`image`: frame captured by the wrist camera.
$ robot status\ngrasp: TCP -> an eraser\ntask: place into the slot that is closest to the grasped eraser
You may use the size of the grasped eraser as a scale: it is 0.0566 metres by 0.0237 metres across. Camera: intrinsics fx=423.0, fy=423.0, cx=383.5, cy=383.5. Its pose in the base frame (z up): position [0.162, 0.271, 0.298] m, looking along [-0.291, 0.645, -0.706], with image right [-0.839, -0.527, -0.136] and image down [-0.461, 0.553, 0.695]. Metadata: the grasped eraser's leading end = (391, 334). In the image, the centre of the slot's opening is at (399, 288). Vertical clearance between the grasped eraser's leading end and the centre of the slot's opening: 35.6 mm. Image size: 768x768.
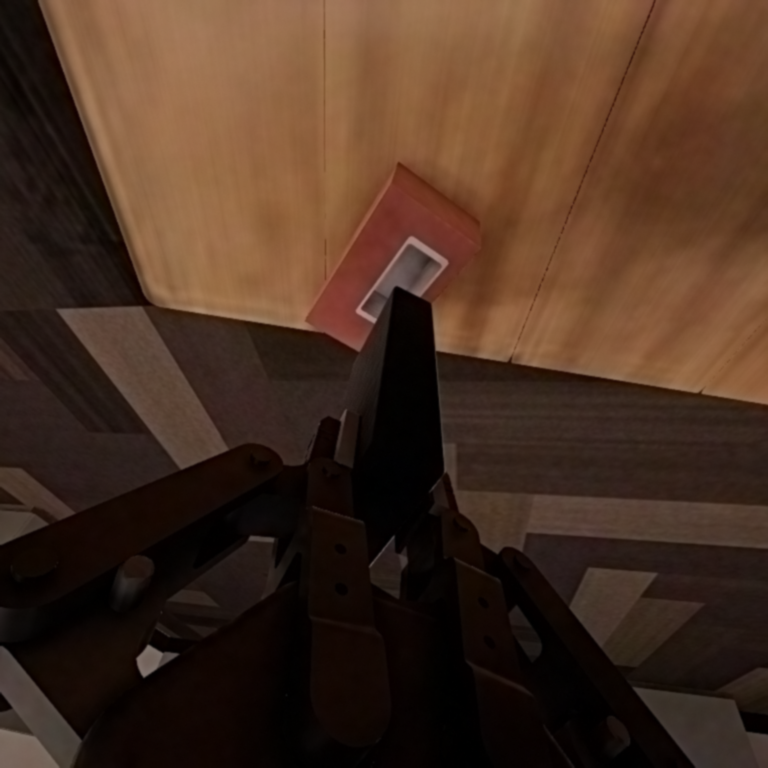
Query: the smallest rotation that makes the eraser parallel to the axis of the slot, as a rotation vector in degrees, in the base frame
[-13, -4, 0]
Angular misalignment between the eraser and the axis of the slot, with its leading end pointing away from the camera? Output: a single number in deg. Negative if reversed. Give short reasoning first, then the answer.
If it were straight, the eraser would be seen about 38° from end-on
It's seen about 25° from end-on
Its tail end leans 38 - 25 = 13° closer to the camera, so its leading end points farther from the camera
Answer: 13
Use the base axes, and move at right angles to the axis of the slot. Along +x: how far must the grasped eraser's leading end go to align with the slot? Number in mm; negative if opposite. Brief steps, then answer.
Move right ≈ -0.9 mm, along [-0.92, -0.40, 0.00]
Move farther from the camera ≈ -9.2 mm, along [-0.40, 0.92, 0.00]
x: -0.9 × -0.92 + -9.2 × -0.4 = 4.5 mm
Answer: 4.5
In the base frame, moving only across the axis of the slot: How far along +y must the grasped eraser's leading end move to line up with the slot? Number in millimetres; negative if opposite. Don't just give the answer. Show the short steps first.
Move right ≈ -0.9 mm, along [-0.92, -0.40, 0.00]
Move farther from the camera ≈ -9.2 mm, along [-0.40, 0.92, 0.00]
y: -0.9 × -0.4 + -9.2 × 0.92 = -8.1 mm
Answer: -8.1
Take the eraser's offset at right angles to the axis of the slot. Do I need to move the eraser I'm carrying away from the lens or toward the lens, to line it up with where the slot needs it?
I need to move it toward the lens.
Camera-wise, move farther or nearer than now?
Nearer
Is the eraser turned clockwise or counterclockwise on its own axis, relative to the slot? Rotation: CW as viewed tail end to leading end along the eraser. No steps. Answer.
counterclockwise
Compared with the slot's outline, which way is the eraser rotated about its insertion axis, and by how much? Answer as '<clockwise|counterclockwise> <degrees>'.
counterclockwise 7
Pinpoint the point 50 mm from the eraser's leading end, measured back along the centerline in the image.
(385, 378)
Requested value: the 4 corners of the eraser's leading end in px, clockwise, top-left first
(395, 284), (433, 303), (387, 379), (353, 363)
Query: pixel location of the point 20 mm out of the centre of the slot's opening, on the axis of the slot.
(395, 306)
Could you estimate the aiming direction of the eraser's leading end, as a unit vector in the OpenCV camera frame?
[0.07, -0.52, 0.85]
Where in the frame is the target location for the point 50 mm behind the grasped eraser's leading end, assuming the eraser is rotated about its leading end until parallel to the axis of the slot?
(378, 396)
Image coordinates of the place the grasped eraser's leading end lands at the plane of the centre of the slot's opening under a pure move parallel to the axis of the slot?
(398, 301)
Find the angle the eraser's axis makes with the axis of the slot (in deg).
13°
